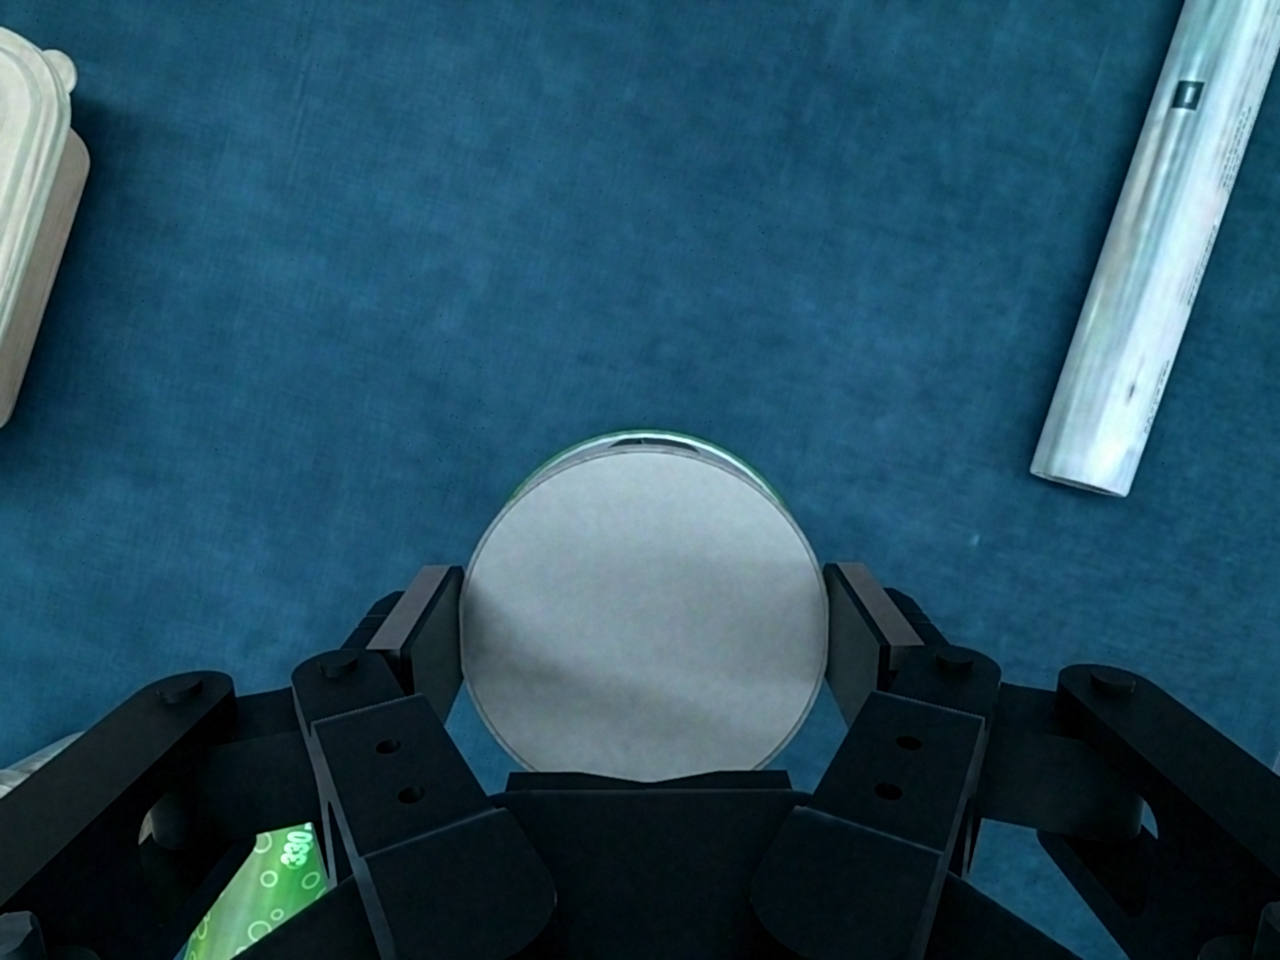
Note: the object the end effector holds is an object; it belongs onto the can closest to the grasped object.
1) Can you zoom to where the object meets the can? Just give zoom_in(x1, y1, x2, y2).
zoom_in(420, 340, 1000, 920)
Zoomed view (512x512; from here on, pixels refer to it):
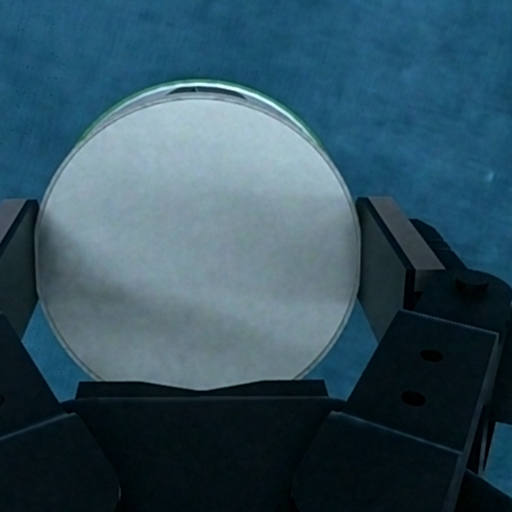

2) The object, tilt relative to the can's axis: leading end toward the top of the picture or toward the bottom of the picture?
up

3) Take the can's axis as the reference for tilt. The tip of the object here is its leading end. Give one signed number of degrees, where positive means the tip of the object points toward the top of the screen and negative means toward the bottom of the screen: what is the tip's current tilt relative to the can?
4

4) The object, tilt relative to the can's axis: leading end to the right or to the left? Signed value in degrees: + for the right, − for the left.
-1

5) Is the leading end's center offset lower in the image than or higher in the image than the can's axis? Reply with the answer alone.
lower

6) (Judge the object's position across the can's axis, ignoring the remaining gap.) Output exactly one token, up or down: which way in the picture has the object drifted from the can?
down

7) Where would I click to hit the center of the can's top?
(198, 228)

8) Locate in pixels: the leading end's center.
(197, 249)

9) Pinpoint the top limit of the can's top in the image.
(198, 78)

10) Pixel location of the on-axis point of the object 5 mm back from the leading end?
(197, 256)

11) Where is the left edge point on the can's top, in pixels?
(49, 227)

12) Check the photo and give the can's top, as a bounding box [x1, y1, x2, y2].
[50, 78, 348, 373]

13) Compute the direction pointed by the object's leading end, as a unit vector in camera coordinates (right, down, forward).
[0.00, -0.12, 0.99]

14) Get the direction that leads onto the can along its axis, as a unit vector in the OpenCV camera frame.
[0.02, -0.06, 1.00]

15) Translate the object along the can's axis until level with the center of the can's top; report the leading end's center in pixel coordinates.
(197, 244)

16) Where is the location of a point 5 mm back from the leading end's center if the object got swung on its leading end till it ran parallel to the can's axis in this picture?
(197, 255)

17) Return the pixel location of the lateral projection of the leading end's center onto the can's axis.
(198, 233)
